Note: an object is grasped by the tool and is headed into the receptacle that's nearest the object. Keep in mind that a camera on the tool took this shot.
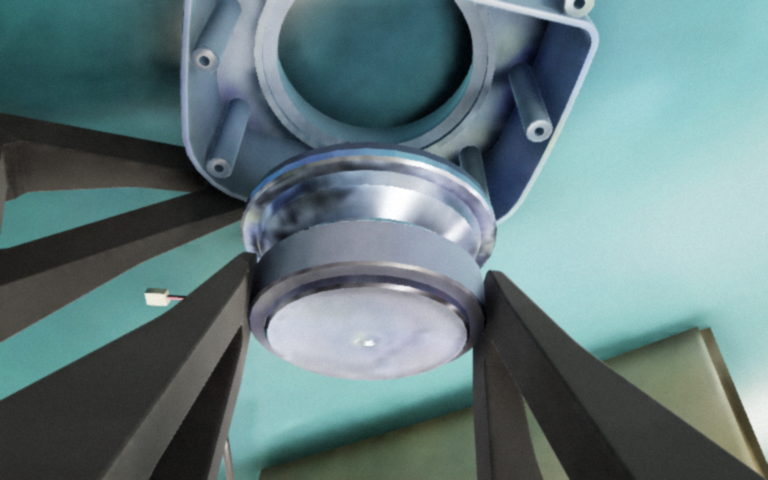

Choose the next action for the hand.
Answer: Tilt the object's back end 12 deg toward the viewer, pivoting on its leading end. Shift the object 18.1 mm toward the viewer. Then push it straight in.

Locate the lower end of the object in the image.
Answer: [369, 229]

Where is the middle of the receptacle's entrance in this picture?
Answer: [373, 117]

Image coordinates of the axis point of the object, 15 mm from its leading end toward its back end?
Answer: [368, 289]

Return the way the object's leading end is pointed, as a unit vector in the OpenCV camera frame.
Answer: [0.00, -0.81, 0.59]

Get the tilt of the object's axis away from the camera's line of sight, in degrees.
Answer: 53 deg

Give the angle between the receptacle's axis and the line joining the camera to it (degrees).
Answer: 31 deg

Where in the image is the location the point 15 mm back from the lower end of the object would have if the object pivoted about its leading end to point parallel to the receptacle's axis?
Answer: [367, 279]
